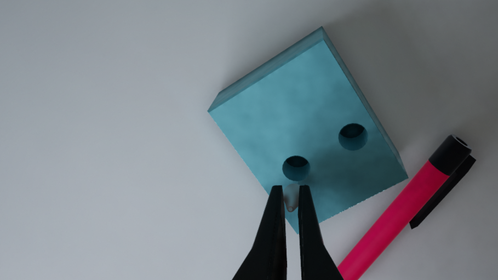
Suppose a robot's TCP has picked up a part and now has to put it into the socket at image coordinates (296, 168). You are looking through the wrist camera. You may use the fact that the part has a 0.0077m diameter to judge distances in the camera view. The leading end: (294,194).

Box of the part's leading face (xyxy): [283, 183, 305, 205]
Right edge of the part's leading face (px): (305,195)
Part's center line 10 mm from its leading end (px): (292,201)
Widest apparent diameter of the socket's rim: 28 px
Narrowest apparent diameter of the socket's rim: 25 px
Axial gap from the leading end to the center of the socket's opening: 4.2 mm
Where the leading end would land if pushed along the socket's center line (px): (294,188)
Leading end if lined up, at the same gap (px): (295,173)
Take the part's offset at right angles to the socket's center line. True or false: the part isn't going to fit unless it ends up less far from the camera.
True
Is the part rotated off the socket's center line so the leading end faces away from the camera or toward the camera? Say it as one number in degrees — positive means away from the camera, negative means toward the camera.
15
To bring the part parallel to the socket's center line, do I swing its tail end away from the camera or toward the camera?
Away
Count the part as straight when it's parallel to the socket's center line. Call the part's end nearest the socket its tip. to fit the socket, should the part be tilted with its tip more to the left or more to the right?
left
